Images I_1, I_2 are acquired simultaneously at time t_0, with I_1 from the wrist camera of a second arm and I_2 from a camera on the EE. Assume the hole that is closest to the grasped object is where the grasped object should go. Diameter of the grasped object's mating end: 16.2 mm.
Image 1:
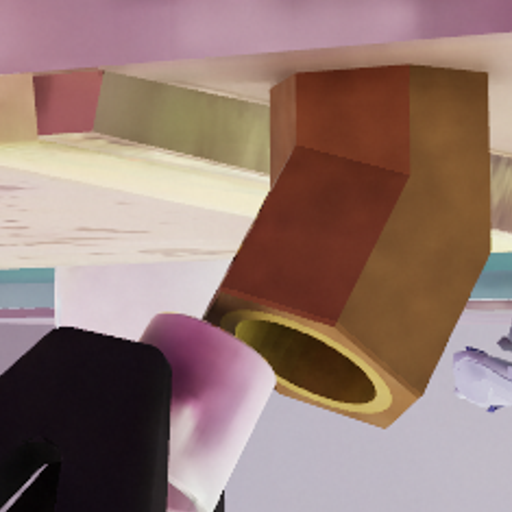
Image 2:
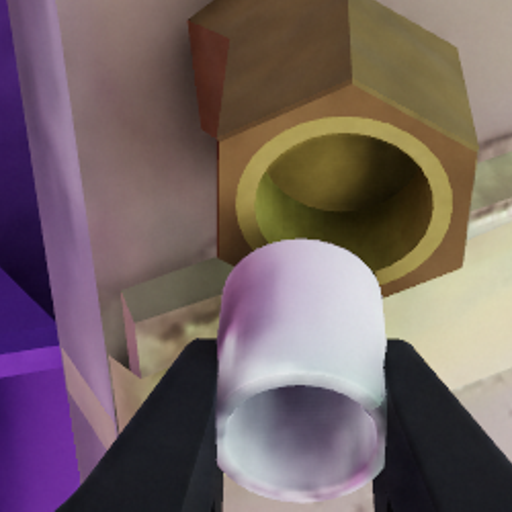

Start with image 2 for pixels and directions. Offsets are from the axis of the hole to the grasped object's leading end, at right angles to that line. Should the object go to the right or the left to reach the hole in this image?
The right
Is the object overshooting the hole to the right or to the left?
left
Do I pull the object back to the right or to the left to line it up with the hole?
right
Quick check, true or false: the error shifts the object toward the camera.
False
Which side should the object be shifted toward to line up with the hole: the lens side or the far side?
the lens side
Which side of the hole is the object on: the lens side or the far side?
the far side
